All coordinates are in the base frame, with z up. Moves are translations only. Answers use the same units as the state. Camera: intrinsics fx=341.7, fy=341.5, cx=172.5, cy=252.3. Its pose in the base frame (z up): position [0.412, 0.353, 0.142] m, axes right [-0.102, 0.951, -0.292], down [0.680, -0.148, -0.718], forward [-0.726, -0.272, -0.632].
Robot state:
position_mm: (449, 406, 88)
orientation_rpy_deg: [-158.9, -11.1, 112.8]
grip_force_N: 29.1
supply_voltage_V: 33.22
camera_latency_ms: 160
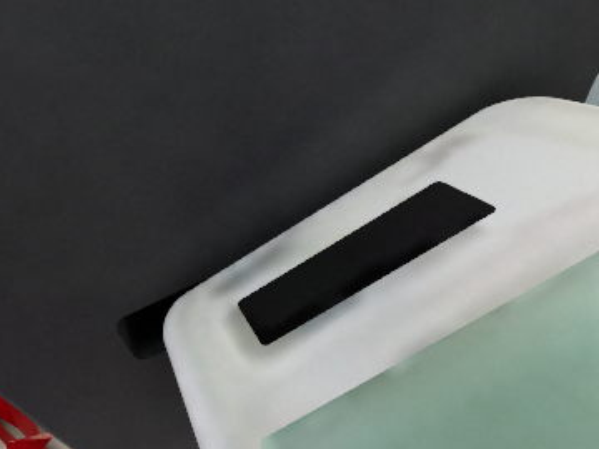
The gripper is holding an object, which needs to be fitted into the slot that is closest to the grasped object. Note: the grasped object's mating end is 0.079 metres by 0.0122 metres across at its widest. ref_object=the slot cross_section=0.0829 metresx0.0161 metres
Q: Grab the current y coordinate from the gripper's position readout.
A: 406
